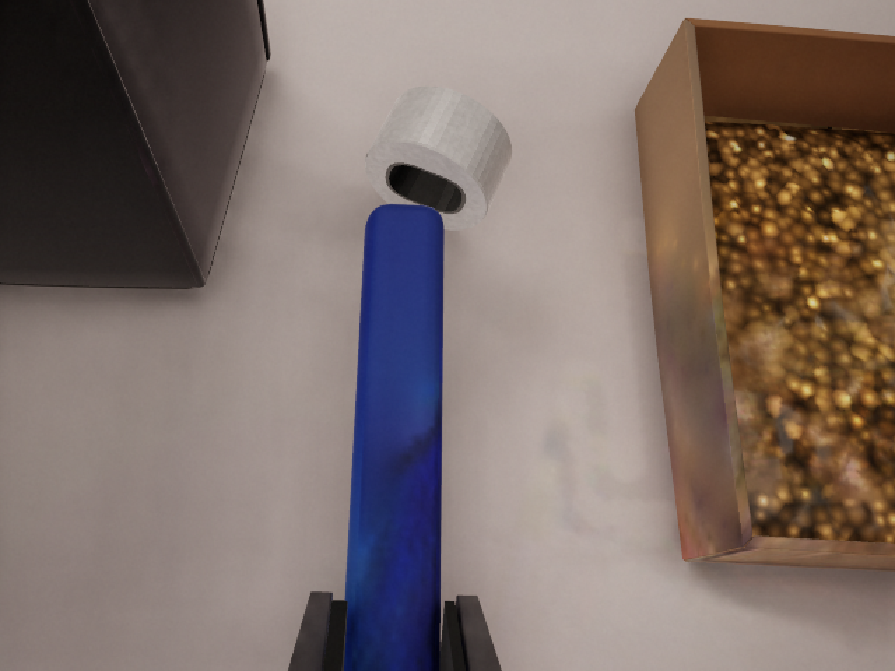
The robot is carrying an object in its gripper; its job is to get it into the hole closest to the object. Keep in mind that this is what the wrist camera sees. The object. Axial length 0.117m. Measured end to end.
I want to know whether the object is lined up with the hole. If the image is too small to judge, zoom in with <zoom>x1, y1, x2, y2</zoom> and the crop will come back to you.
<zoom>110, 40, 510, 440</zoom>
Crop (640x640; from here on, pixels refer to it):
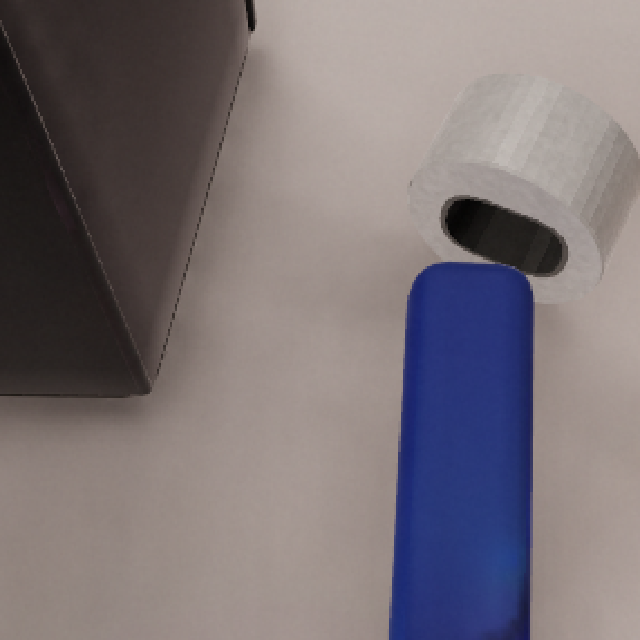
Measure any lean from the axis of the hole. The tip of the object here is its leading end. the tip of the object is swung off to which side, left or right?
left
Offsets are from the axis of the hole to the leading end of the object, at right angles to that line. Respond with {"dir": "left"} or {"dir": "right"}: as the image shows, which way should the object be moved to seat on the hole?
{"dir": "right"}
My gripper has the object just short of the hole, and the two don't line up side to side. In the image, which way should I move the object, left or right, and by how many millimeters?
Right, 2.1 mm
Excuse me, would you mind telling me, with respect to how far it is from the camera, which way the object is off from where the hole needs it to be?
Too near the camera
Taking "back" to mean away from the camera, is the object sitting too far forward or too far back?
too far forward
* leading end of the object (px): (471, 270)
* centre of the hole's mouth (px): (503, 237)
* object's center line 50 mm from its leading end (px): (460, 590)
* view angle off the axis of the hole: 57.6 degrees
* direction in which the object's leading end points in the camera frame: [0.01, -0.93, 0.36]
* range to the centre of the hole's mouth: 18.9 cm
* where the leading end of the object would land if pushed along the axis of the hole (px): (494, 223)
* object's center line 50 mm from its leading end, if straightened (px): (326, 558)
